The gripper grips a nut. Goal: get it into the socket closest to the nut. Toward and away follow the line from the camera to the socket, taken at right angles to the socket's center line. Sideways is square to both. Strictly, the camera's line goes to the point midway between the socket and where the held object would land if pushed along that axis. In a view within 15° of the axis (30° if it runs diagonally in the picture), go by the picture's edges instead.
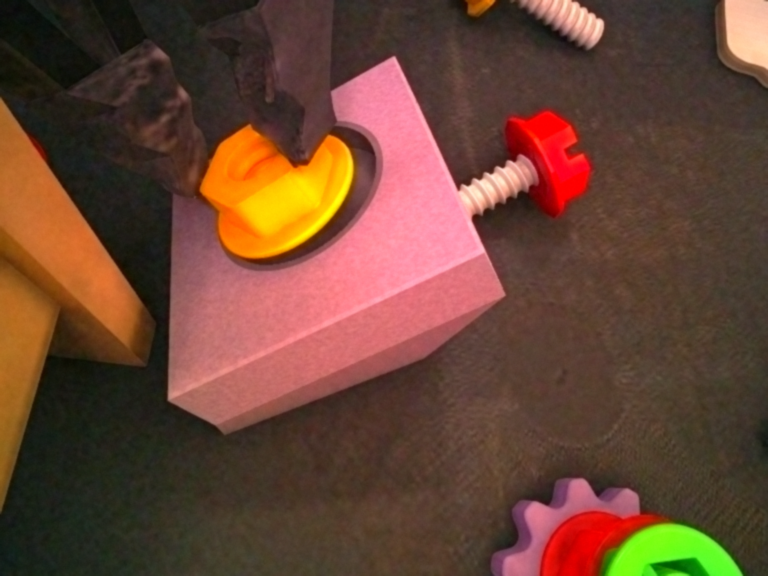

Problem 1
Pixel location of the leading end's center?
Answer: [286, 196]
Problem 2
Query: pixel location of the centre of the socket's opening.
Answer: [296, 191]
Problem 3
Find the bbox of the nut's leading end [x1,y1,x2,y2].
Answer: [222, 138, 355, 260]
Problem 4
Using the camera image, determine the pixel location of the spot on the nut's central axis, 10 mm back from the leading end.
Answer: [260, 165]
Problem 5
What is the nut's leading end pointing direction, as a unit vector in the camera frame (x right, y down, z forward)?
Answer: [0.42, 0.52, 0.74]
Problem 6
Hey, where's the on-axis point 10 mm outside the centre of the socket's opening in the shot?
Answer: [272, 161]
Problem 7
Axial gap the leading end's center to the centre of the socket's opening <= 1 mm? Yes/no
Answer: no
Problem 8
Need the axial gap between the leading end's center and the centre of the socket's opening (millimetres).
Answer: 3
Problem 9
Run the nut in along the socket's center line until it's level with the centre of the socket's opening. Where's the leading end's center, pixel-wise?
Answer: [294, 205]
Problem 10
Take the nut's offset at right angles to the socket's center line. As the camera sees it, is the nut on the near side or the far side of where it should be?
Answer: the near side
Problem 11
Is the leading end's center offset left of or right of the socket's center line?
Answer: left
